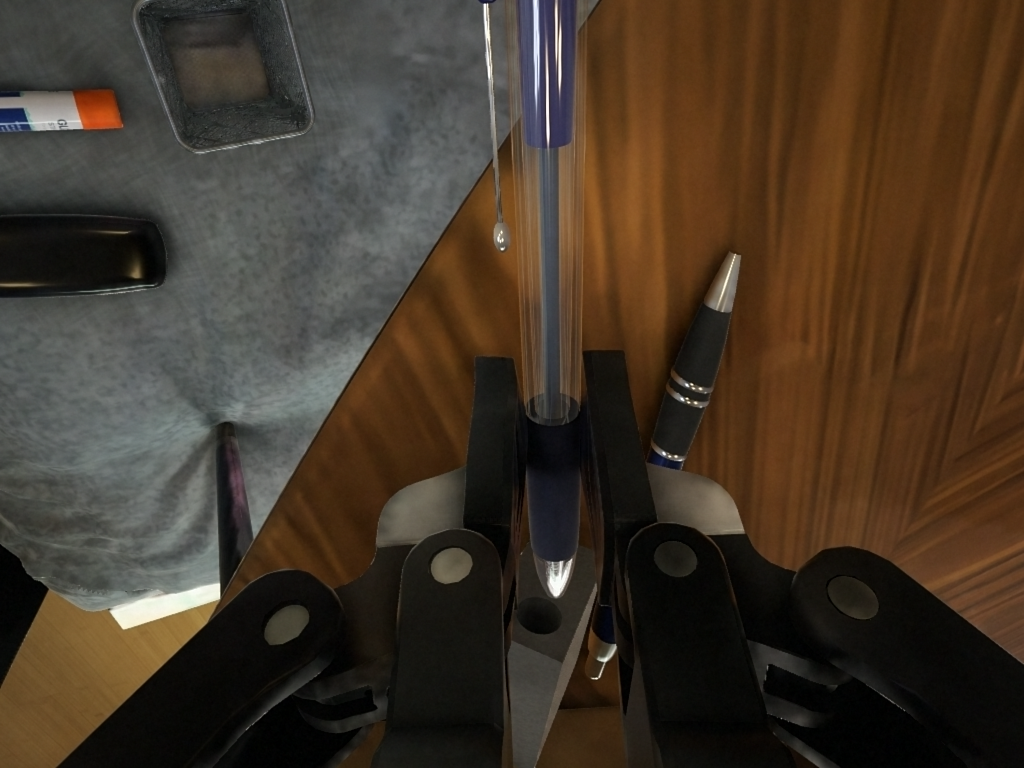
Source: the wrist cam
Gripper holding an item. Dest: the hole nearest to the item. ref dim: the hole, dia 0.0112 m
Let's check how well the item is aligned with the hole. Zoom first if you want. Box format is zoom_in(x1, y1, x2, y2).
zoom_in(420, 450, 670, 700)
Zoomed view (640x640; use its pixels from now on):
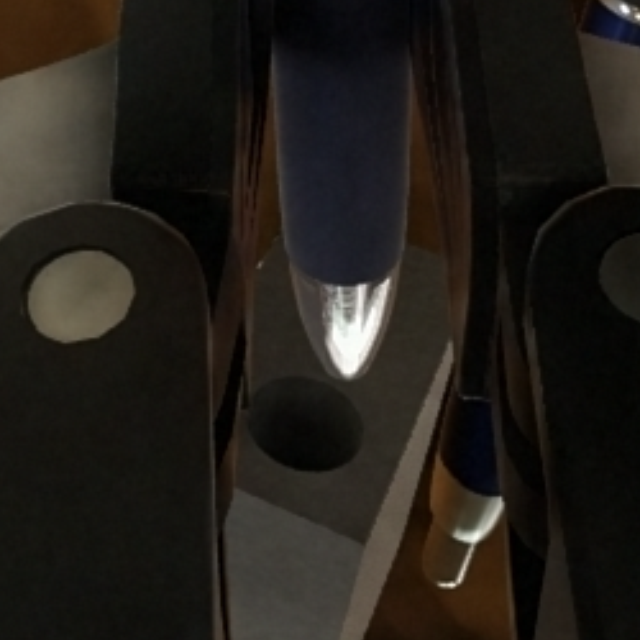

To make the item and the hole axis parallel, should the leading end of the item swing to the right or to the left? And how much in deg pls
8° left

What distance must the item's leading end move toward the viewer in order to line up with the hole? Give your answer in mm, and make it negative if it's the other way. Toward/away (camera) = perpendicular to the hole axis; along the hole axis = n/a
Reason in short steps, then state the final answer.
Leading end at (346, 361), hole at (305, 423)
Gap along the axis ≈ 11.3 mm
Pushed straight in, it lands at (325, 448)
Its miss has a component of 18.7 px toward the viewer
Scale that way ≈ 8.48 px/mm
Offset = 18.7 / 8.48 = 2.2 mm
Answer: -2.2

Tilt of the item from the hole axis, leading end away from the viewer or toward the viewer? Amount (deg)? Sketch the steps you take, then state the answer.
If it were straight, the item would be seen about 44° from end-on
It's seen about 33° from end-on
Its tail end leans 44 - 33 = 11° toward the viewer, so its leading end points away from the viewer
Answer: 11° away
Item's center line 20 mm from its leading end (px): (343, 220)
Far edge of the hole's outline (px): (316, 378)
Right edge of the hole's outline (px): (363, 439)
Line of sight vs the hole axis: 42°
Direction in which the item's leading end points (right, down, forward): [0.05, 0.77, 0.63]
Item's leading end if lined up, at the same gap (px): (325, 337)
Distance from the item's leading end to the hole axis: 3.2 mm
